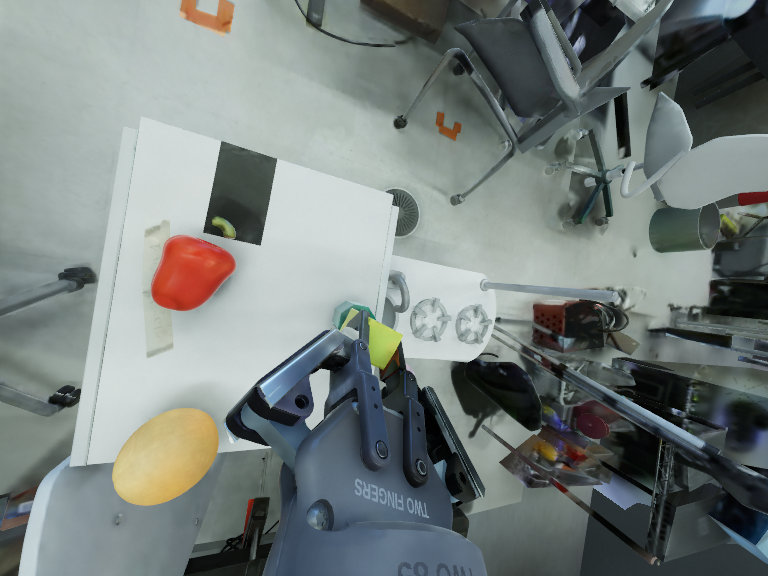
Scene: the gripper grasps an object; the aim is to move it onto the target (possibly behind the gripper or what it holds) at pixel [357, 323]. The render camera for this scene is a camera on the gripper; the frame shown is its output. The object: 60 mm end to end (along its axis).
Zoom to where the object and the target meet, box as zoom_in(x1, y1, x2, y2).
zoom_in(280, 290, 380, 390)
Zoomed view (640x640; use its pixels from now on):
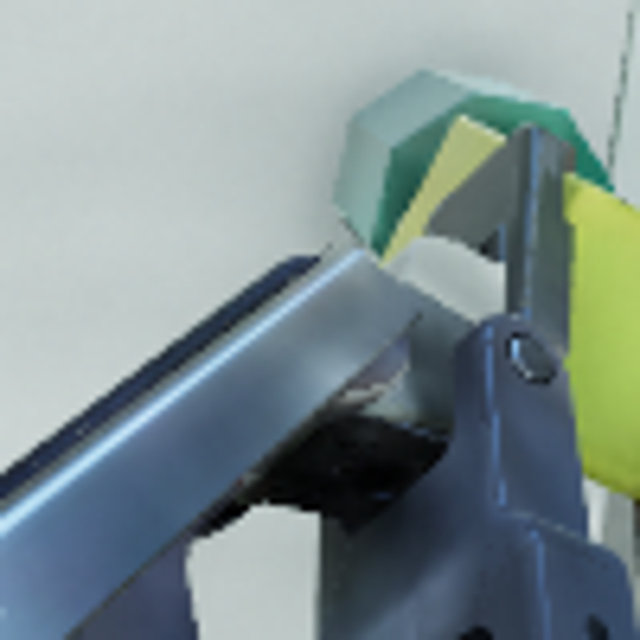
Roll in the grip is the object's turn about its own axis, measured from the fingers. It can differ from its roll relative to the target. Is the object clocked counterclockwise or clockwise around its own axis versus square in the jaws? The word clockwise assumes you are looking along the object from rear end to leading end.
Counterclockwise
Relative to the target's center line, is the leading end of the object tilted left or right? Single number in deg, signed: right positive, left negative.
-0.2
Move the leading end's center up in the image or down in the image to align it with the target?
Up
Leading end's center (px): [495, 246]
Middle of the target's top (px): [497, 216]
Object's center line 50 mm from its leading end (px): [604, 332]
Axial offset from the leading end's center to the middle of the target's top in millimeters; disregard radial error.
Hard to tell at this size: about 6 to 32 mm. A closer look would settle it.
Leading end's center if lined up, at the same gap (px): [513, 227]
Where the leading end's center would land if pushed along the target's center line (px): [480, 234]
